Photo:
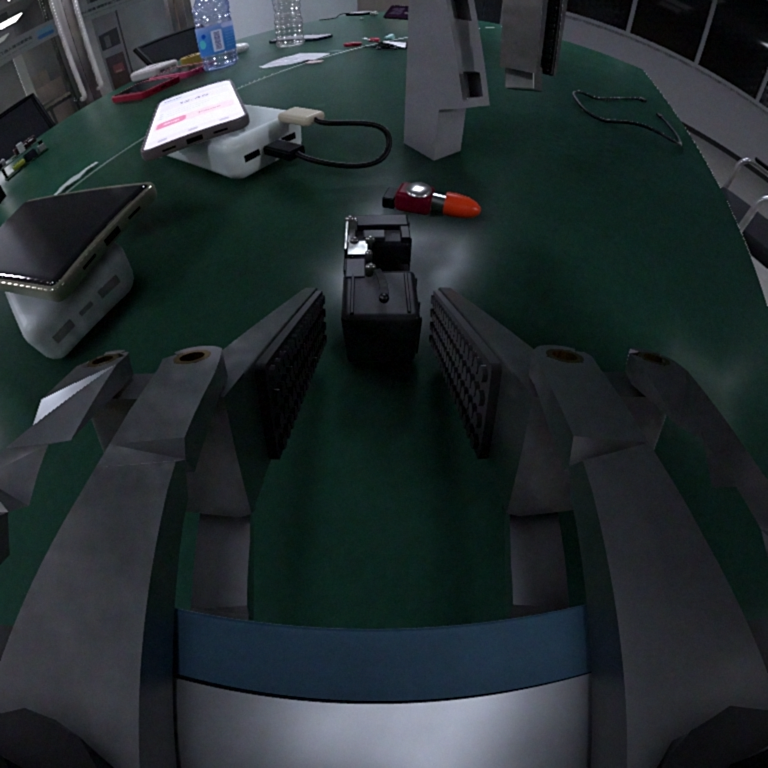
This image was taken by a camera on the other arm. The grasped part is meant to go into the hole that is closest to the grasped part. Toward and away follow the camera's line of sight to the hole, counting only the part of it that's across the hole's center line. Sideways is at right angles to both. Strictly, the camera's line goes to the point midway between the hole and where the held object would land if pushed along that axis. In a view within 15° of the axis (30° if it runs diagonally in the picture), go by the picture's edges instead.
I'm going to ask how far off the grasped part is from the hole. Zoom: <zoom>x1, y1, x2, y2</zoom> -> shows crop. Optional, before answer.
<zoom>440, 20, 560, 140</zoom>
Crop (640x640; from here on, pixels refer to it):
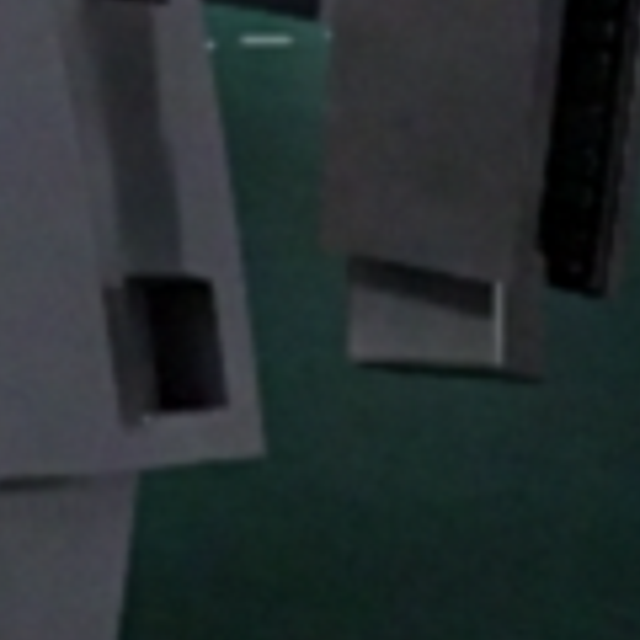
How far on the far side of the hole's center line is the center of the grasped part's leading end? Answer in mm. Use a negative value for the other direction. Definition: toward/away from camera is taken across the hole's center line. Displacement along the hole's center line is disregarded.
-5
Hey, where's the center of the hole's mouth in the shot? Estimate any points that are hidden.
[178, 344]
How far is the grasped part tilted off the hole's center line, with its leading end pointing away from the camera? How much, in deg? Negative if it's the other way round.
-5
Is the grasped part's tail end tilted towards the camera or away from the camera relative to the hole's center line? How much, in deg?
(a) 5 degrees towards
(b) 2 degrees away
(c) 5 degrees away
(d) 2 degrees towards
c
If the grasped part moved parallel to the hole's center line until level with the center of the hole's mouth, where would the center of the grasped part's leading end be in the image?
[149, 316]
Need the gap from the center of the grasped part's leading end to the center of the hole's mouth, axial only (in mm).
30 mm
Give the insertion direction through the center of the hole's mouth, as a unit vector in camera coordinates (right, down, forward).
[-0.68, -0.41, 0.61]
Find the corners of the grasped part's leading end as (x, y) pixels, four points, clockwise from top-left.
[342, 228], [404, 247], [406, 375], [345, 364]
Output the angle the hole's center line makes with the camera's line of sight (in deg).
56 degrees
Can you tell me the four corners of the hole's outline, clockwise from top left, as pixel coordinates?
[122, 274], [212, 275], [230, 411], [142, 418]
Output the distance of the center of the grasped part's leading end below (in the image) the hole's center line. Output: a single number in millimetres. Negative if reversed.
-4
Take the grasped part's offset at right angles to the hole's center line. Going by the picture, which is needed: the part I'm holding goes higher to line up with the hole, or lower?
lower
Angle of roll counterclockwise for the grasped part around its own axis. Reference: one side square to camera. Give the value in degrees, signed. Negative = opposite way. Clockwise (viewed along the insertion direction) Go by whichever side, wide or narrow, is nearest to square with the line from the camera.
-6
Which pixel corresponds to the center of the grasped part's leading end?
[375, 303]
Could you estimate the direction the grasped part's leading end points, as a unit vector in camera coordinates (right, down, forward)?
[-0.74, -0.40, 0.54]
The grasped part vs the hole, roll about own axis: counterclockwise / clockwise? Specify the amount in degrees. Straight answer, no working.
Clockwise, 5 degrees
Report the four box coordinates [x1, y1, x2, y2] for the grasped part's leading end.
[342, 228, 406, 375]
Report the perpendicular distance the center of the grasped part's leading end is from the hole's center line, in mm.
6 mm
